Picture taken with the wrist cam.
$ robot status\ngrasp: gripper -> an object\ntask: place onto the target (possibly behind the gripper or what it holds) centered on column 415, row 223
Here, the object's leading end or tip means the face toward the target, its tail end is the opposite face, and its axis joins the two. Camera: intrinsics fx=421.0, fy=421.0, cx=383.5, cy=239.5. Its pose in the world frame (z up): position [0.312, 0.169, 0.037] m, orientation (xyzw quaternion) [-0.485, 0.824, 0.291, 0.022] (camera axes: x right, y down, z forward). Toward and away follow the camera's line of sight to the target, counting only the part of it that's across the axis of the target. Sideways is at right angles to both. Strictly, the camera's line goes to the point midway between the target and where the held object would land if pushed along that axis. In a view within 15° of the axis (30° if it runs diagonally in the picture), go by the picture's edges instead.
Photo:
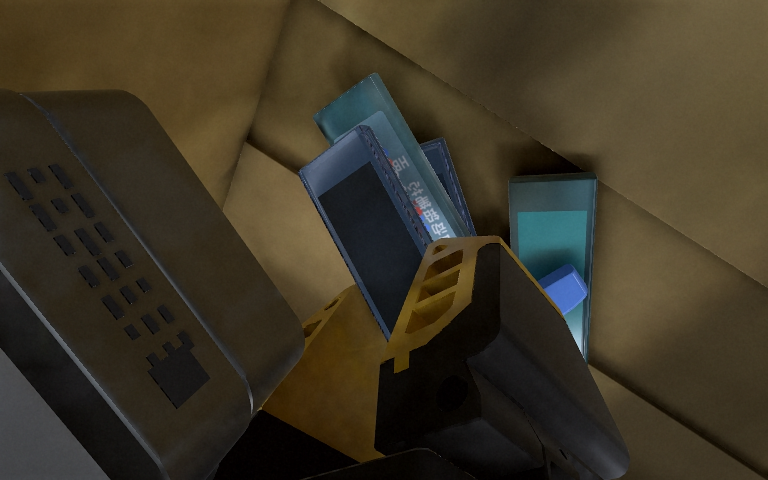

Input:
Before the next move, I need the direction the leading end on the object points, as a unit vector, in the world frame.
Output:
[-0.30, 0.05, -0.95]
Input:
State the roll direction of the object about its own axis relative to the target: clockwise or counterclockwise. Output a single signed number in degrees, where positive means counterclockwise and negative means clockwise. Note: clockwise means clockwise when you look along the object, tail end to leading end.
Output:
4.4
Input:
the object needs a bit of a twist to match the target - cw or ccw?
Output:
cw
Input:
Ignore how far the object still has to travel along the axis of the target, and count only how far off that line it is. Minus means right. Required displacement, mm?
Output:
6 mm
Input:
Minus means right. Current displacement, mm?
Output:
-6 mm
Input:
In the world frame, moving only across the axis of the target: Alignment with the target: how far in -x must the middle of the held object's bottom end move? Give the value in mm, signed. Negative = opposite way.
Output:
-6
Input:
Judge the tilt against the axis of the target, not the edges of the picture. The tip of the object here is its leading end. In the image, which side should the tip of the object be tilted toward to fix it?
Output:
Left
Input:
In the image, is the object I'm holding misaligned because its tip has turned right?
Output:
Yes
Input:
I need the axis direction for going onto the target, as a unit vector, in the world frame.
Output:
[0.00, 0.00, -1.00]
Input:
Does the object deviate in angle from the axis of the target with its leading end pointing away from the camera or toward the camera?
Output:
Away
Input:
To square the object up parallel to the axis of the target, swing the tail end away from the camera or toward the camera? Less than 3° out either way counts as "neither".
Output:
Away
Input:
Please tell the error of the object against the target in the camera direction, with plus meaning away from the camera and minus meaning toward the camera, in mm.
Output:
+3 mm
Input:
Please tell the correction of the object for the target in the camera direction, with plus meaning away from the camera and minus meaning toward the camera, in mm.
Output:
-3 mm
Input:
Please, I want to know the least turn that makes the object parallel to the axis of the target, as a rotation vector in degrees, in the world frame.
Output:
[-3, -18, 0]
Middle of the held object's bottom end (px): (405, 272)
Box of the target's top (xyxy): [313, 83, 507, 333]
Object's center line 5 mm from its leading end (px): (399, 276)
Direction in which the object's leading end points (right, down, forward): [0.42, -0.17, 0.89]
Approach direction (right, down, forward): [0.32, -0.46, 0.83]
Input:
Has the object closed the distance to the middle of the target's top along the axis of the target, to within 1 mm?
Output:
No
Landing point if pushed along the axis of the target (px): (424, 235)
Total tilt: 17.8°
